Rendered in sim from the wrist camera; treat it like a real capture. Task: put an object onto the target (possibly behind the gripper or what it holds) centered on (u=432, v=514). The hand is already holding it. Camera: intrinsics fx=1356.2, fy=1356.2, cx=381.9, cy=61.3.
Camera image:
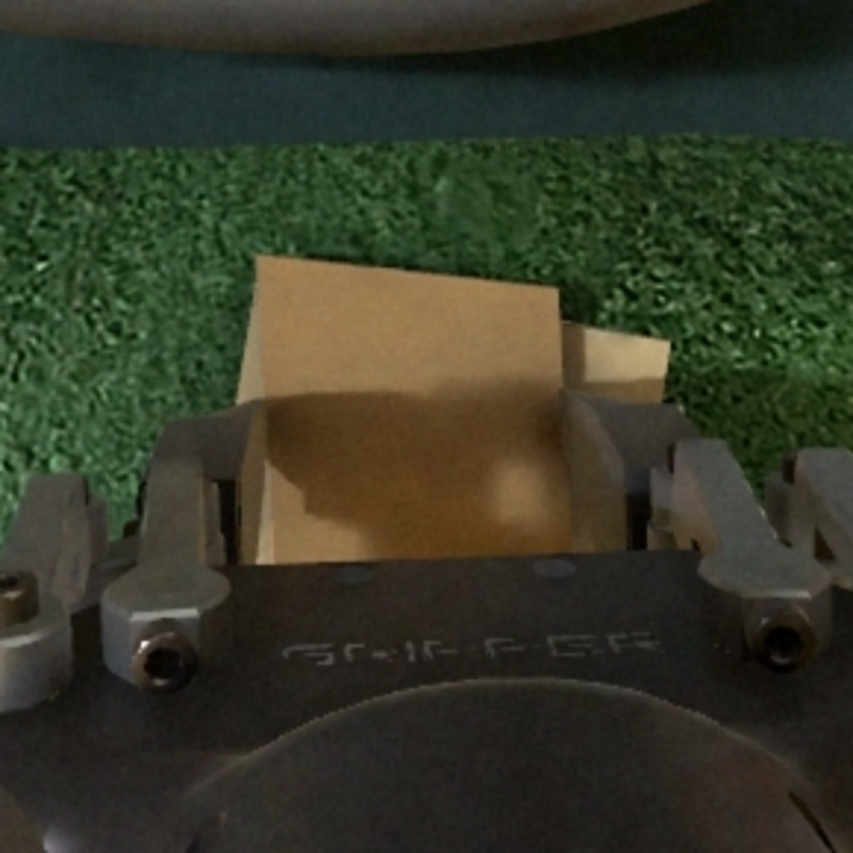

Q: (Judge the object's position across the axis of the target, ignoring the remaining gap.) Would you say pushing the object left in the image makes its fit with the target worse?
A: Yes
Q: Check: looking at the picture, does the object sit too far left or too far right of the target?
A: Too far left
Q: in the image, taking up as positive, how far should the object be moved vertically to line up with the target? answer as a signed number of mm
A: -16.0 mm
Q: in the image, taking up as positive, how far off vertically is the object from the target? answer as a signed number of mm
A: +16.0 mm
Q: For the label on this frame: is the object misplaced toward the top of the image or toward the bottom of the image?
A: Top
